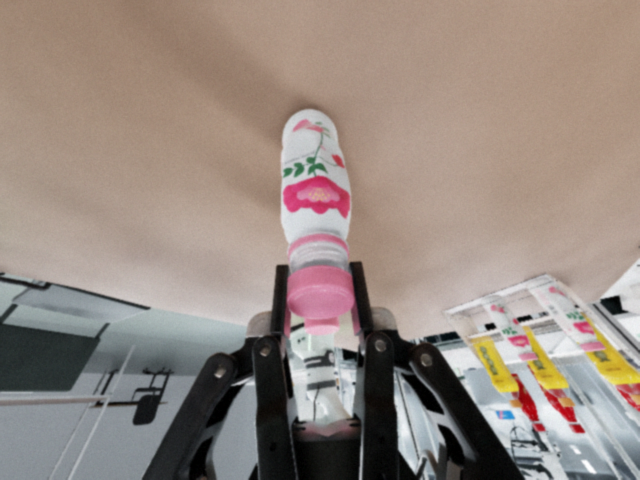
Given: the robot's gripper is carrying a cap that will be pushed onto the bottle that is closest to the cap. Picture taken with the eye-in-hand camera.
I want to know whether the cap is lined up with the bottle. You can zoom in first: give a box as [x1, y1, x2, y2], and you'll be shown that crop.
[260, 220, 380, 340]
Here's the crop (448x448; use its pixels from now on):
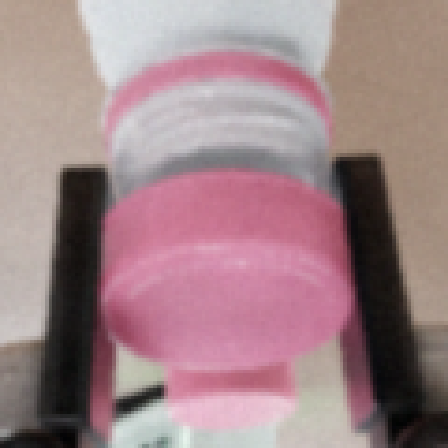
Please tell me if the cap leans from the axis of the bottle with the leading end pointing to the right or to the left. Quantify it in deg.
right, 1°
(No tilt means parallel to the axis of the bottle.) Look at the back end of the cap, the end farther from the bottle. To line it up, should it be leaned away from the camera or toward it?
Away
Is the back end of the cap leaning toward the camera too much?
Yes
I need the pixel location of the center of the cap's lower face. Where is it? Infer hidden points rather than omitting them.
[223, 247]
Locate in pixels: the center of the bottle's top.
[223, 200]
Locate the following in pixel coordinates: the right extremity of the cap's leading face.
[352, 240]
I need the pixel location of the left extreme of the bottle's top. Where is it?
[119, 207]
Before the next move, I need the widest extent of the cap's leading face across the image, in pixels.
258 px
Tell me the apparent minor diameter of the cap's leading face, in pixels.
141 px
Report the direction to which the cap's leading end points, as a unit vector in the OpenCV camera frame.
[-0.04, -0.70, 0.71]
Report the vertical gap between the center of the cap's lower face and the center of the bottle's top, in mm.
9 mm
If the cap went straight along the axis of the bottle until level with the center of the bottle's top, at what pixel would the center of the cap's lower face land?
[220, 199]
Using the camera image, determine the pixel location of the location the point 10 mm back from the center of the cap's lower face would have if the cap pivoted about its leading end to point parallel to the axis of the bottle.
[228, 308]
